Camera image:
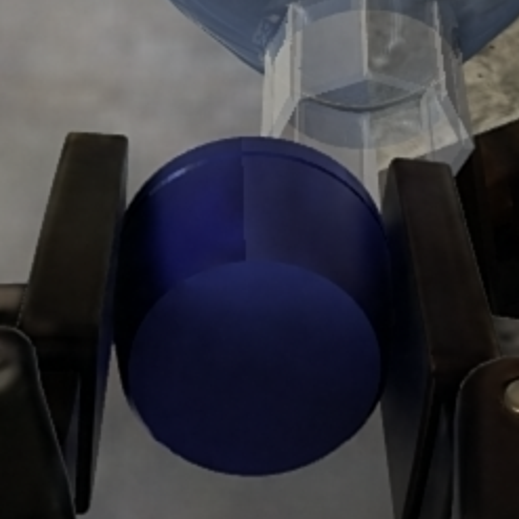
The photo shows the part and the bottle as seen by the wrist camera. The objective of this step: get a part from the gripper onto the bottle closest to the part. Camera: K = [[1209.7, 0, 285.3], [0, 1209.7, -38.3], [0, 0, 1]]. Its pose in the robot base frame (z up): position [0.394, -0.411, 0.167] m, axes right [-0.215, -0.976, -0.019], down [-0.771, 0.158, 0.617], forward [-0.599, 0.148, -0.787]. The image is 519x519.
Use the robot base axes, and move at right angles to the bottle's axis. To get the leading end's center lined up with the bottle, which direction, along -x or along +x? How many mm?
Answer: 0.0 mm

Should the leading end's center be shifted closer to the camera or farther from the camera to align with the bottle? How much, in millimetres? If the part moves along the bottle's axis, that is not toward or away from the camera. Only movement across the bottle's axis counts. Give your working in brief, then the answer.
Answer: Leading end at (252, 256), bottle at (367, 148)
Gap along the axis ≈ 14.5 mm
Pushed straight on, it lands at (256, 163)
Its miss has a component of 15.8 px farther from the camera
Scale that way ≈ 5.53 px/mm
Offset = 15.8 / 5.53 = 2.9 mm
Answer: Closer, 2.9 mm

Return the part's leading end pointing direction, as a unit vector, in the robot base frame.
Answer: [-0.33, 0.13, -0.93]

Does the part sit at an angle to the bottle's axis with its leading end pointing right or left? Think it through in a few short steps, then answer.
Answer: Leading end at (252, 256)
20 mm back along its center line: (254, 362)
If it were straight, that would be at (244, 413)
The difference has a component of 11.9 px right
At about 9.84 px/mm, that's 11.9 / 9.84 = 1.2 mm
Its back end leans asin(1.2 / 20) = 3° that way, so its leading end points left
Answer: Left

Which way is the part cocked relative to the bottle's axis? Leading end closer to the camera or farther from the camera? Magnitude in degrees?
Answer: Farther, 21°

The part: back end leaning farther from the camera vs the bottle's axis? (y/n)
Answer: No

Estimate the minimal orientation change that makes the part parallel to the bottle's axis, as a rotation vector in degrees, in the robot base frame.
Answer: [-8, -19, 0]

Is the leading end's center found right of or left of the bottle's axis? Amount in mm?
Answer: Left, 13.8 mm

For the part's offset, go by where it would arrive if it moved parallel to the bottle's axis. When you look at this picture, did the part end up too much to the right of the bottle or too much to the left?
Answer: left

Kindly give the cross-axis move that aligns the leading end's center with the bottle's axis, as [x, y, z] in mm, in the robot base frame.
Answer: [0.0, -14.1, 0.0]

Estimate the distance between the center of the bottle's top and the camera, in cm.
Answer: 15.2 cm

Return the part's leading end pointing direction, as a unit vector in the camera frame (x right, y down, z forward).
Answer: [-0.04, -0.30, 0.95]
